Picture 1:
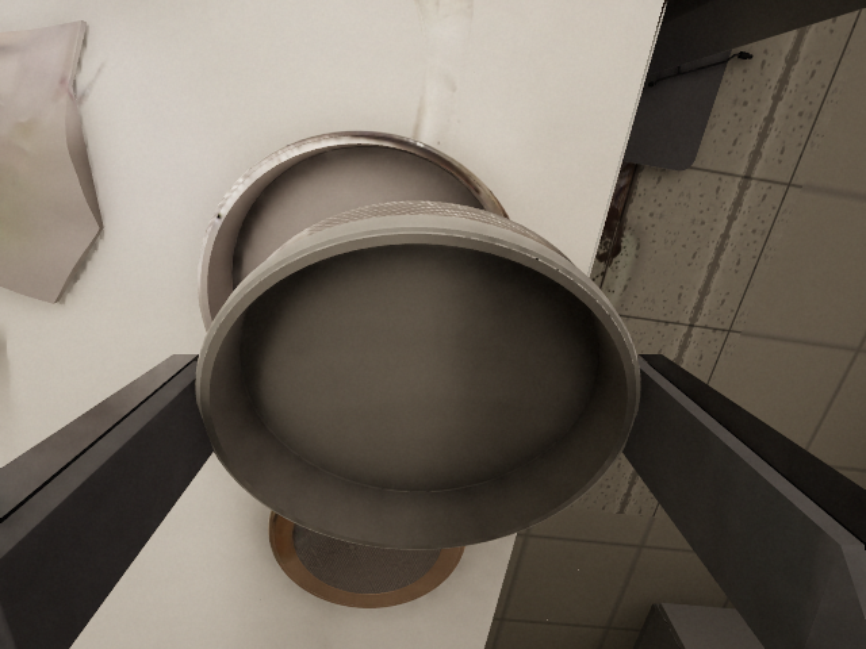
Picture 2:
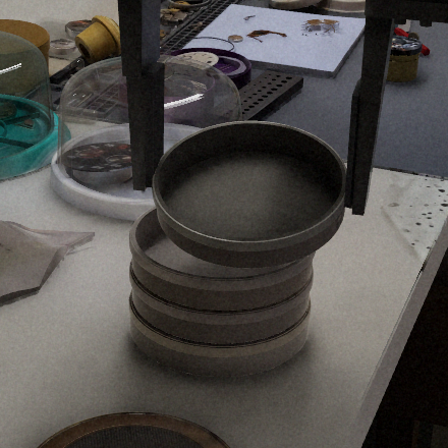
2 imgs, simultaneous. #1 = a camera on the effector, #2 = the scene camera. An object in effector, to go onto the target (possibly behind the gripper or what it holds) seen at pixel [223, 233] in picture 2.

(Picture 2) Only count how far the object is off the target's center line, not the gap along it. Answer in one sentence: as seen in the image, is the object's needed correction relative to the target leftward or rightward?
Its needed correction is leftward.

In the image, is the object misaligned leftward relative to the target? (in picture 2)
No

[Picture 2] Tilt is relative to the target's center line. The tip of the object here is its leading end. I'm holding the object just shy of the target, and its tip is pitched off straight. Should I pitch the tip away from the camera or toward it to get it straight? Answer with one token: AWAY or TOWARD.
TOWARD

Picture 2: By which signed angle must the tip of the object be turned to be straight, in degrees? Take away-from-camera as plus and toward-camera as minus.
-12.7°

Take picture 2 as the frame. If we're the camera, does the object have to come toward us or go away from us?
away from us

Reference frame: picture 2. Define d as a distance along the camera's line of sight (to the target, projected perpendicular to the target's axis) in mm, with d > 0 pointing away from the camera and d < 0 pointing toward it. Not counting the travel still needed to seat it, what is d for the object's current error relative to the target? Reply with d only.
-9.7

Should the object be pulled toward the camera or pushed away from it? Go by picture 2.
pushed

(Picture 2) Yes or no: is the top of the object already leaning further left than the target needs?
yes

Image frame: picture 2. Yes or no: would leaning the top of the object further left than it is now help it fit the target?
no

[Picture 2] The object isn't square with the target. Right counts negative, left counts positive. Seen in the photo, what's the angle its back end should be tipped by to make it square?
-2.8°
